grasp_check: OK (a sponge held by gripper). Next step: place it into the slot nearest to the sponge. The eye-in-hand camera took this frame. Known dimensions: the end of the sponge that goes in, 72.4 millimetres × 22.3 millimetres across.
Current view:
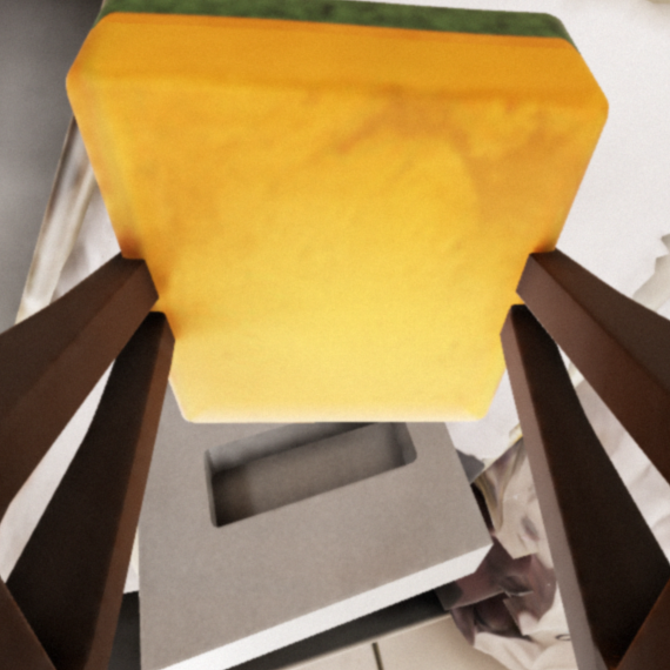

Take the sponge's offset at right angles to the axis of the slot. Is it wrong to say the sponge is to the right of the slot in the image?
No
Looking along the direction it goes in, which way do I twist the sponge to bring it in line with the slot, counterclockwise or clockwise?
Twist it 15° counterclockwise.
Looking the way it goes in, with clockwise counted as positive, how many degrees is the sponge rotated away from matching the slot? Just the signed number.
+15
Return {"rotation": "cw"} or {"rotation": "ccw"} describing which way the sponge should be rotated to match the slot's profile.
{"rotation": "ccw"}
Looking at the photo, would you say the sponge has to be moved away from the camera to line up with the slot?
Yes
